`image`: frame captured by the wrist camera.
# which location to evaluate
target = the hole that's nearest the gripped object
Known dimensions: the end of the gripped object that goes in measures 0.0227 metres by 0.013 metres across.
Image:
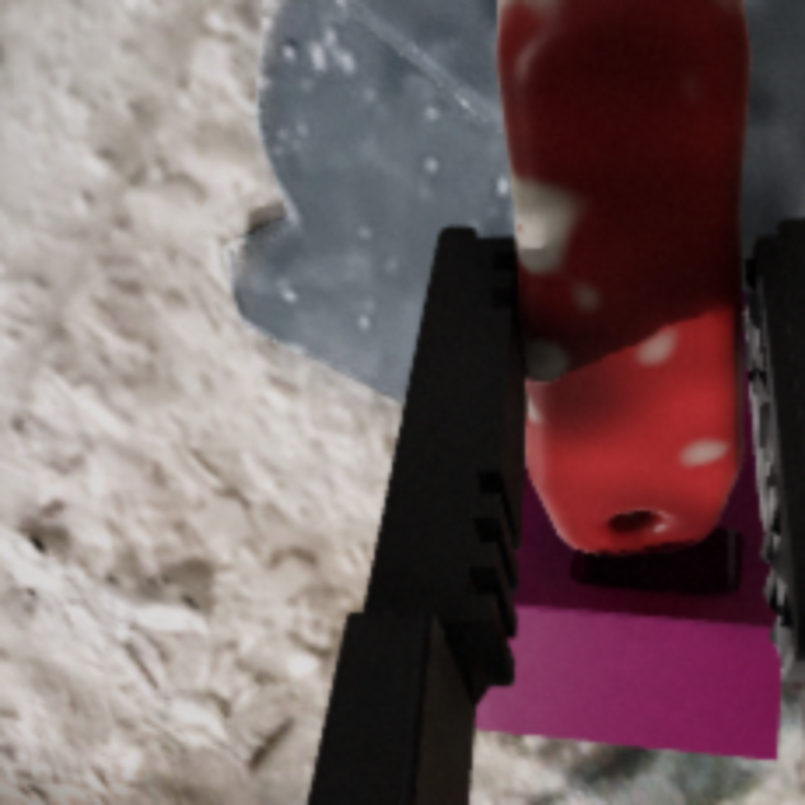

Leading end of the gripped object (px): [636, 514]
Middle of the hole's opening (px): [658, 555]
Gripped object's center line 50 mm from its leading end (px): [631, 328]
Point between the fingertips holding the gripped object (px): [629, 279]
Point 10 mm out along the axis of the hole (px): [656, 498]
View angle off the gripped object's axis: 22°
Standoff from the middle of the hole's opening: 5 mm
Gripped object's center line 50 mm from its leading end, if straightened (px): [625, 187]
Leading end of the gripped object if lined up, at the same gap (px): [657, 529]
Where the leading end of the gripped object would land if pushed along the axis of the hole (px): [637, 539]
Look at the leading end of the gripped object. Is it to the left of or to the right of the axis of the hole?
Left
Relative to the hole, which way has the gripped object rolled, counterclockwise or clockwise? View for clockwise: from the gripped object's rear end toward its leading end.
Counterclockwise
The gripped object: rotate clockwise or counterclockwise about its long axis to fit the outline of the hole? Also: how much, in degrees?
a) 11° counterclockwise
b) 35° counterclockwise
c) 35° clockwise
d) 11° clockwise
d
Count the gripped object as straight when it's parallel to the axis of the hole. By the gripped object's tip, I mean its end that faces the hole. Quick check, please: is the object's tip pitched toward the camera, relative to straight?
No
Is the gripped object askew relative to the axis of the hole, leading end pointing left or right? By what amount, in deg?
0°
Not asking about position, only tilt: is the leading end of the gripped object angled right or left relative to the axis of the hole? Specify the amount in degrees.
0°
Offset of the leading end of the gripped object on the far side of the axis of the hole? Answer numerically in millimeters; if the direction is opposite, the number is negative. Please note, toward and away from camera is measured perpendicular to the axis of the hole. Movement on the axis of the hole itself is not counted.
3
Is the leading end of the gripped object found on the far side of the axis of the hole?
Yes
